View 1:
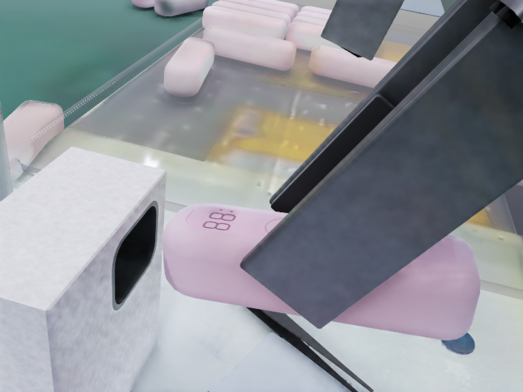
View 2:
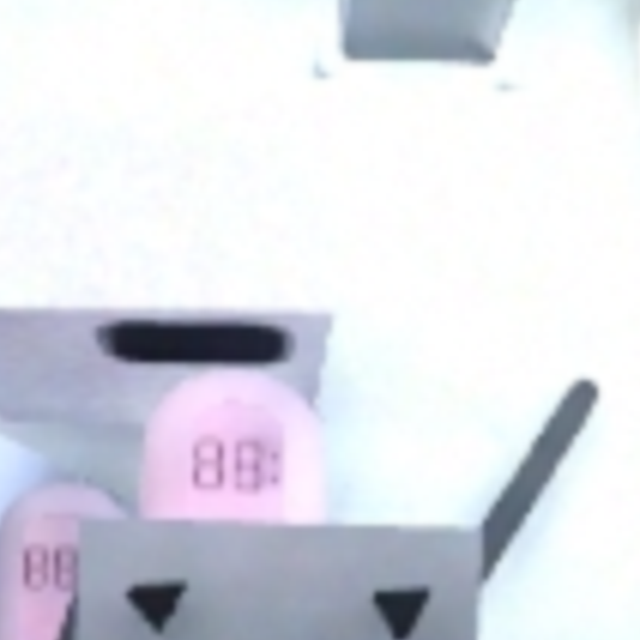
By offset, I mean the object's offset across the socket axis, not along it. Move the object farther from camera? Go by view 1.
No

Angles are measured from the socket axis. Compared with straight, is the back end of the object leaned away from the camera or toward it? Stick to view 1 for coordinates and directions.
Toward the camera

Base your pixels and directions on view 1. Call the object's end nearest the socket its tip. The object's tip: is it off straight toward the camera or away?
Away, by 5°.

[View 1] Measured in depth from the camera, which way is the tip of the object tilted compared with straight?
Away from the camera

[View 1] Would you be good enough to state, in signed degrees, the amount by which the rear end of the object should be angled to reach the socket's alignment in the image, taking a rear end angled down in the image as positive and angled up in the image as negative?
+6°

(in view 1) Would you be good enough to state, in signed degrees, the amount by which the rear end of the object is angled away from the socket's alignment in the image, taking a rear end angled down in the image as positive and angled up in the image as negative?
-6°

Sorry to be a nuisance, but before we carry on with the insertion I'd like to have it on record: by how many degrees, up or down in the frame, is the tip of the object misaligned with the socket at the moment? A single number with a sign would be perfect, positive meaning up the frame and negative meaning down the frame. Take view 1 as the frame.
-6°

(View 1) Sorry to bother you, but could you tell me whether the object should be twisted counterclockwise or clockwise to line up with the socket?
Counterclockwise

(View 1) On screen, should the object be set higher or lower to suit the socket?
lower

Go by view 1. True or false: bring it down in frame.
True

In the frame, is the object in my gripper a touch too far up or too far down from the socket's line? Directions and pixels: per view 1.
up
